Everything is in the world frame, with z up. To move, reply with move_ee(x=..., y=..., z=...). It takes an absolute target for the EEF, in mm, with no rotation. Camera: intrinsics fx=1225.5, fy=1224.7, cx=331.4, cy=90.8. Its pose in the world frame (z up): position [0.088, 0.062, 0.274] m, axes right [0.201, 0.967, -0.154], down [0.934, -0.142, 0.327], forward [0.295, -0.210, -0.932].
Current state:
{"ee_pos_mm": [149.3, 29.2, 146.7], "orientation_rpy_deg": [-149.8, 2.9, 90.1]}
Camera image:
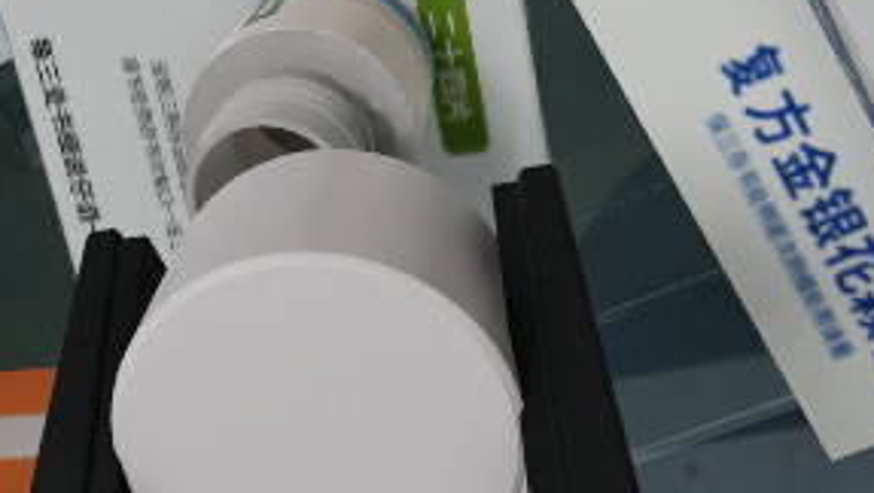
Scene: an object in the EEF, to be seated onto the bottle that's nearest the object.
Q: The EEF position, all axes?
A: [149.3, 29.2, 146.7]

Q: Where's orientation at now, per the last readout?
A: [-149.8, 2.9, 90.1]

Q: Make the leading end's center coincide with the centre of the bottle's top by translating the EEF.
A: move_ee(x=151.1, y=11.3, z=105.8)
